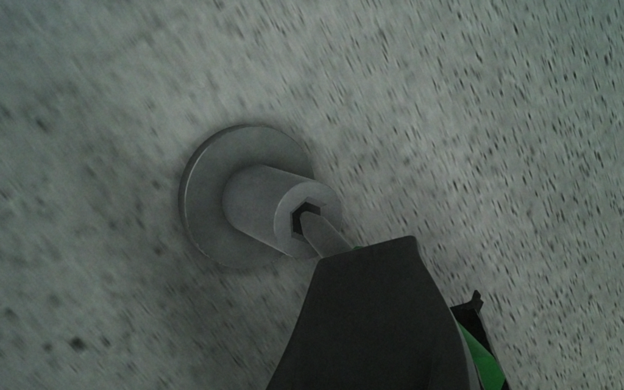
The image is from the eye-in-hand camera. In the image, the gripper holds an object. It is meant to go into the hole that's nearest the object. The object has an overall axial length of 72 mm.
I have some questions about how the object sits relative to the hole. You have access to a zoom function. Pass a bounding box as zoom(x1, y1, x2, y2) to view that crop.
zoom(240, 130, 380, 270)
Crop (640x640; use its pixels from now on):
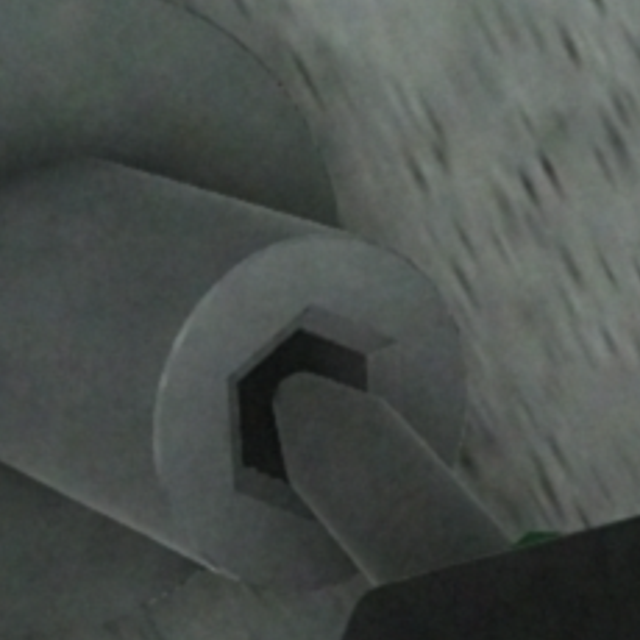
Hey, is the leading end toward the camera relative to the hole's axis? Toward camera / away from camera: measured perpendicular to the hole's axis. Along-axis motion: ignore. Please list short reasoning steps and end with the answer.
Leading end at (296, 395), hole at (318, 415)
Gap along the axis ≈ 6.1 mm
Pushed straight in, it lands at (243, 374)
Its miss has a component of 84.7 px toward the camera
Scale that way ≈ 14.18 px/mm
Offset = 84.7 / 14.18 = 6.0 mm
Final answer: Yes
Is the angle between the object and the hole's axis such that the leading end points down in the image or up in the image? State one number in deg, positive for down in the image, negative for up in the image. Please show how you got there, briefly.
Leading end at (296, 395)
10 mm back along its center line: (365, 473)
If it were straight, that would be at (390, 432)
The difference has a component of 48.1 px down in the image
At about 18.48 px/mm, that's 48.1 / 18.48 = 2.6 mm
Its tail end leans asin(2.6 / 10) = 15° that way, so its leading end points up in the image
Final answer: -15
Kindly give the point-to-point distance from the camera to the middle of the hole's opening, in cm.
18.0 cm
